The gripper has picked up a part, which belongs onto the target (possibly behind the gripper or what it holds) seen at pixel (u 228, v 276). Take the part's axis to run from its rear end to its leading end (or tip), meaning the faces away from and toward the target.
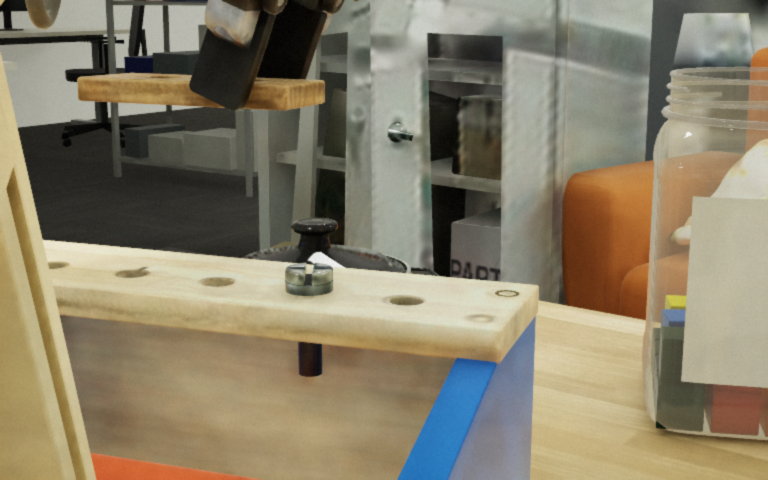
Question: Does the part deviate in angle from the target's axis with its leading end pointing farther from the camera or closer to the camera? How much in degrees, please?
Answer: Closer, 1°

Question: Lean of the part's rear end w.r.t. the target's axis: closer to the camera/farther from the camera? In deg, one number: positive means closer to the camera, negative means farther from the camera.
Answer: -1

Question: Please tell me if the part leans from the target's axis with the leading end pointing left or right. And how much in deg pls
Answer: Left, 1°

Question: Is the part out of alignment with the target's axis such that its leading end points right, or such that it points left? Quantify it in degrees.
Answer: Left, 1°

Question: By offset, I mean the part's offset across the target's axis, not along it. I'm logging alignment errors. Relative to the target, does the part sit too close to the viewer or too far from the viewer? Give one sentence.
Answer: It sits too close to the viewer.

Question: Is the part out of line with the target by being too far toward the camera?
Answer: Yes

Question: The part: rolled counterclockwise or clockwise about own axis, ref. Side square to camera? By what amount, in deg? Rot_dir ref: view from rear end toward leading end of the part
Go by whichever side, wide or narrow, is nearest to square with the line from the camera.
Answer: Clockwise, 28°

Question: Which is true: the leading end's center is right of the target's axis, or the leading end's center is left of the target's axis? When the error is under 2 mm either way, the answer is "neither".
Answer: Left

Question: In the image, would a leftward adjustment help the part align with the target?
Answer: No
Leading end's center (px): (202, 102)
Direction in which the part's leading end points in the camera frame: [-0.02, 0.98, 0.20]
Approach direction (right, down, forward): [0.00, 0.98, 0.22]
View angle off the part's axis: 86°
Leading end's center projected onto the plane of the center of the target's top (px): (208, 282)
